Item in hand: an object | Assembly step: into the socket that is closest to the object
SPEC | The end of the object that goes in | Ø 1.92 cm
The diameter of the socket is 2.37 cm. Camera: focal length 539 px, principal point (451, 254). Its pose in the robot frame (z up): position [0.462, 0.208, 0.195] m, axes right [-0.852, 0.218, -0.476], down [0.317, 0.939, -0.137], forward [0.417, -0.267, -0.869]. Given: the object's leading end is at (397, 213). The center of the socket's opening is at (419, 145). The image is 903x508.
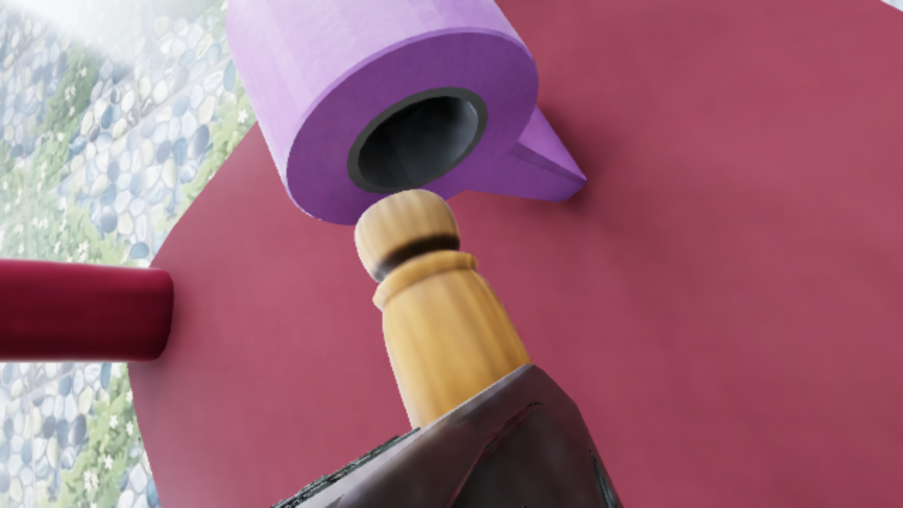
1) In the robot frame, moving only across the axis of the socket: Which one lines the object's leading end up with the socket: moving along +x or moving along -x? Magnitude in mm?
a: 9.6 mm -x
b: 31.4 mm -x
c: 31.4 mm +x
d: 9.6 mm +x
a
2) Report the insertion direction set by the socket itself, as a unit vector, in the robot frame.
[0.26, -0.97, 0.00]
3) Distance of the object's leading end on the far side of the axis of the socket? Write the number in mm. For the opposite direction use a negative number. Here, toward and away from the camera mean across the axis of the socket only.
+3.6
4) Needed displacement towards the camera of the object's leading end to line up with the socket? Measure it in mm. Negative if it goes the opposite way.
+3.6
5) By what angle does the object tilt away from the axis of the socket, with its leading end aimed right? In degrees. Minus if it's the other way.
+4
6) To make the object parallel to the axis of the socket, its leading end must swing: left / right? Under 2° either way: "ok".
Left
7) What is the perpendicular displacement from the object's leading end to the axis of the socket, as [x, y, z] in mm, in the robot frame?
[-9.6, -2.6, 0.0]
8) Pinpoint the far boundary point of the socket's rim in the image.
(432, 176)
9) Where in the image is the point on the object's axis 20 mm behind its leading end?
(437, 310)
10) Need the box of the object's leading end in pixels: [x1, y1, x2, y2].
[352, 184, 440, 238]
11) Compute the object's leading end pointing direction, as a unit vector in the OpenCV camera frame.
[-0.38, -0.85, 0.36]
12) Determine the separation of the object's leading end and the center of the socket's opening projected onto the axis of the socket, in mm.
8.2
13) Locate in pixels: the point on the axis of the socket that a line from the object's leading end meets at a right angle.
(438, 180)
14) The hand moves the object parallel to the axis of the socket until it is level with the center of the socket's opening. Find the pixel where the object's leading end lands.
(380, 178)
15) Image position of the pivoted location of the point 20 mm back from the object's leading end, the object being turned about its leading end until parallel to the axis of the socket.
(444, 307)
